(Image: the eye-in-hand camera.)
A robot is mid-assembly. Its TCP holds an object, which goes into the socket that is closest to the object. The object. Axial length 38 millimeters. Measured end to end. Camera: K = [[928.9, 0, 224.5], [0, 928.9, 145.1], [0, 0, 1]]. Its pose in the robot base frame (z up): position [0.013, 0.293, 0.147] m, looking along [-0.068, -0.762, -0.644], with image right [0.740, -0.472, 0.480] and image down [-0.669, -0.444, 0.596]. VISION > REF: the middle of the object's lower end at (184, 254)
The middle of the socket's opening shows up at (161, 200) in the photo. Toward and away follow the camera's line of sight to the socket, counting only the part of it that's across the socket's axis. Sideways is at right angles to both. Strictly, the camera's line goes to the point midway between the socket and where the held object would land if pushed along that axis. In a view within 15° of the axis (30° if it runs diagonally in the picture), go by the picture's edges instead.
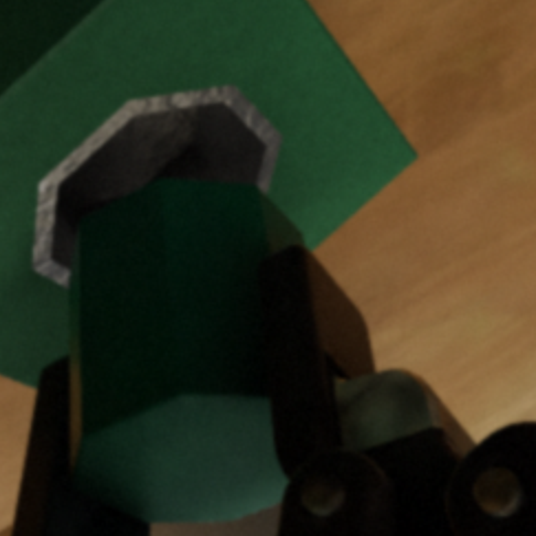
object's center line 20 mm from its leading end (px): (196, 356)
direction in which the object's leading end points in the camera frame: [-0.12, -0.70, 0.70]
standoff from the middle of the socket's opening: 9.0 mm
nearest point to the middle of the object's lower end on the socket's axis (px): (185, 235)
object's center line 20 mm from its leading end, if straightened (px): (243, 341)
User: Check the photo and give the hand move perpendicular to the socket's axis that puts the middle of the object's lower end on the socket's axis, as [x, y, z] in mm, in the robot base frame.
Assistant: [2.8, 3.9, 0.0]
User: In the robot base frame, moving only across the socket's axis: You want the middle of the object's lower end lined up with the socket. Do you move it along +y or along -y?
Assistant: +y
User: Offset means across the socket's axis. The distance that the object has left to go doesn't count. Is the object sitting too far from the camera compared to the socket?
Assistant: Yes
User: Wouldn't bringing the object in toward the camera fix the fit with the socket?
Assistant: Yes
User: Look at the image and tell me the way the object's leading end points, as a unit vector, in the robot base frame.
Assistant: [0.34, -0.17, -0.93]
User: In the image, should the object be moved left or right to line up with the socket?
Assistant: Right
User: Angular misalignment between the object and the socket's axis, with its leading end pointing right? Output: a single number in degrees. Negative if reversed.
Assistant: 21.3
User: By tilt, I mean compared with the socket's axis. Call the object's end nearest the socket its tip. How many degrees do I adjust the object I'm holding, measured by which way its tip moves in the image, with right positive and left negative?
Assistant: -21.3°
